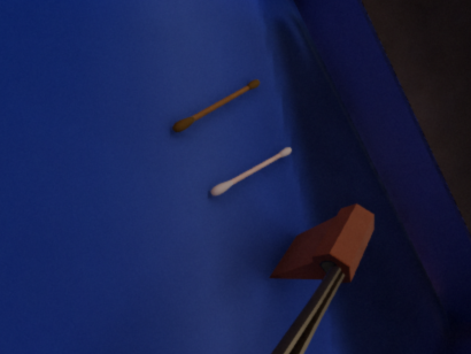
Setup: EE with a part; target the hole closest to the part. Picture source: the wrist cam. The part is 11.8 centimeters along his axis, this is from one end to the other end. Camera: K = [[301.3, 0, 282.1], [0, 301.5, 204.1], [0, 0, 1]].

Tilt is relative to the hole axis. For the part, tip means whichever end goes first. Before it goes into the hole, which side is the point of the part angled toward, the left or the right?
It's angled toward the right.

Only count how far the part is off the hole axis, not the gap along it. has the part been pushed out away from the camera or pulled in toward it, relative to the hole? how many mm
pulled in toward the camera, 6 mm

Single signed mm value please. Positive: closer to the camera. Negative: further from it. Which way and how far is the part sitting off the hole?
6

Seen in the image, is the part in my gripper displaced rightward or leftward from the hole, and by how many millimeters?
Rightward, 3 mm
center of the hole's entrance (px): (331, 269)
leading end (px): (337, 271)
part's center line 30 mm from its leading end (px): (299, 334)
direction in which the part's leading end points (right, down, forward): [0.54, -0.55, 0.64]

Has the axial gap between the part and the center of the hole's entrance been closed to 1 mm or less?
no
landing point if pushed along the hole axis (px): (340, 265)
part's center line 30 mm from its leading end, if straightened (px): (304, 338)
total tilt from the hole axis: 4°
